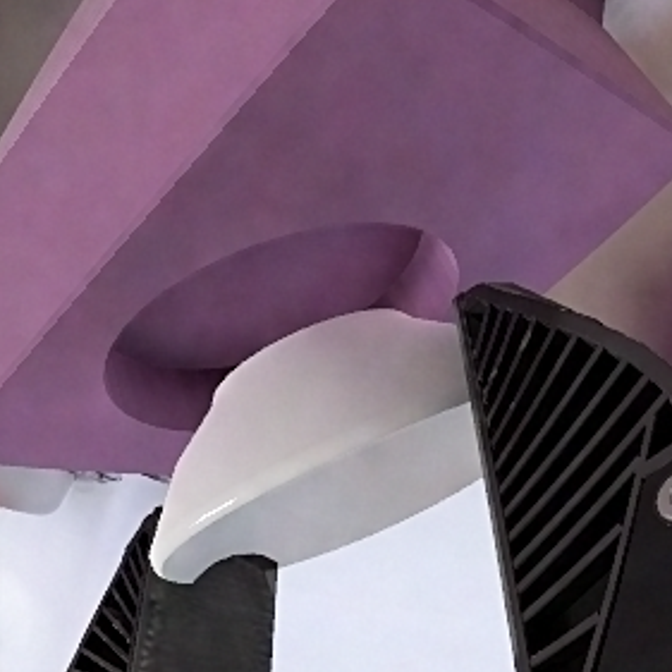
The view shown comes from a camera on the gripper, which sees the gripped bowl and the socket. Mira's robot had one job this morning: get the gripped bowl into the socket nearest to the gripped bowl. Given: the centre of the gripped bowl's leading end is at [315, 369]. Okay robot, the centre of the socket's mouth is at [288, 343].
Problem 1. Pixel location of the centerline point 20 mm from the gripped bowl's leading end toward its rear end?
[366, 475]
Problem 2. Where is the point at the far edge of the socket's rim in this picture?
[316, 408]
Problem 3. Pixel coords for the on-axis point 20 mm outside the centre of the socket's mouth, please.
[330, 446]
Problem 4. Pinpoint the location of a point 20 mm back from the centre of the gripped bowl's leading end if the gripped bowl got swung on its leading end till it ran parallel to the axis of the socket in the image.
[360, 475]
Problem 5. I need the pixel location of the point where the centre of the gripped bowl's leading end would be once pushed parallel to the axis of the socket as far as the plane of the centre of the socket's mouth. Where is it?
[301, 336]
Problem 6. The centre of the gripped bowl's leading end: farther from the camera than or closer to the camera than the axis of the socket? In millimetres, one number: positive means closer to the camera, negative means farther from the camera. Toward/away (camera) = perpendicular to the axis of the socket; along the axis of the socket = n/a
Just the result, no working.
+0.7
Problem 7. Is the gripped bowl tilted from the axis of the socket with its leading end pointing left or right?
left
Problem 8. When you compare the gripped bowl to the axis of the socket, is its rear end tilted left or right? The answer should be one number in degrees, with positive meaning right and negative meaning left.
+2.4
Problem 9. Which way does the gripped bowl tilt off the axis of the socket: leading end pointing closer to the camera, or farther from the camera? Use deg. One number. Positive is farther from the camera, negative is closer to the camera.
-4.8
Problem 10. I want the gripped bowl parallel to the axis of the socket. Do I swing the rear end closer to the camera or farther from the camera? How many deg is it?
closer, 4.8°
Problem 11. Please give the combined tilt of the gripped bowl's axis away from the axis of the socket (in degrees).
5.3°
